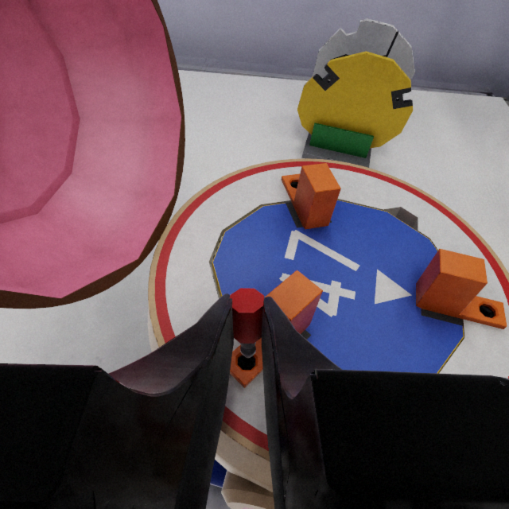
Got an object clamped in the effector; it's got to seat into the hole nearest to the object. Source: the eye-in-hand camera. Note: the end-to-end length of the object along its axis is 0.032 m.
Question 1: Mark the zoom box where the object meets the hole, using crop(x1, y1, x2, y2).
crop(210, 300, 310, 400)
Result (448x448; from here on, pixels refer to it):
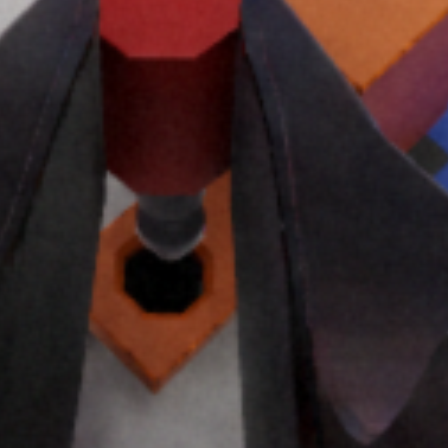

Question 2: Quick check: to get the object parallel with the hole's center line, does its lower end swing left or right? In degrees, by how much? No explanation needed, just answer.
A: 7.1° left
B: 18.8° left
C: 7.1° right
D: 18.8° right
A

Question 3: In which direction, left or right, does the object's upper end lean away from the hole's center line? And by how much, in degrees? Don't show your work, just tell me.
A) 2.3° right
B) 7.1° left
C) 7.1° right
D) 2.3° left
B

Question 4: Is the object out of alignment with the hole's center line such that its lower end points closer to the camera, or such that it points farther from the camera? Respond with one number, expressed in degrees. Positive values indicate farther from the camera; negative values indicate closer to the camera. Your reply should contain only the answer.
-10.6

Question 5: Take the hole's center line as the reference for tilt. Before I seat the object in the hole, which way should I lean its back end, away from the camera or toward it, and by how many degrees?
Toward the camera, by 10.6 degrees.

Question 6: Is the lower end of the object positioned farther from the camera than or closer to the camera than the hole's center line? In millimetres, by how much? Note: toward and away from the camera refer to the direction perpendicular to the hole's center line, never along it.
Closer, 2.2 mm

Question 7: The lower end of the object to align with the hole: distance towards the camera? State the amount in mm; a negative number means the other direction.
-2.2
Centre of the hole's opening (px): (164, 271)
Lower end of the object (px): (171, 250)
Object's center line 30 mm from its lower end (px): (164, 13)
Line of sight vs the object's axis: 36.7°
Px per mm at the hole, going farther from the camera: 10.1

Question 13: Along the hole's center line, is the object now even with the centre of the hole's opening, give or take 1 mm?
No
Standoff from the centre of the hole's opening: 9.3 mm
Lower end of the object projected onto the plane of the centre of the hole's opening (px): (163, 294)
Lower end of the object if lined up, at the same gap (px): (172, 227)
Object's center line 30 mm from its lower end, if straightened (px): (202, 77)
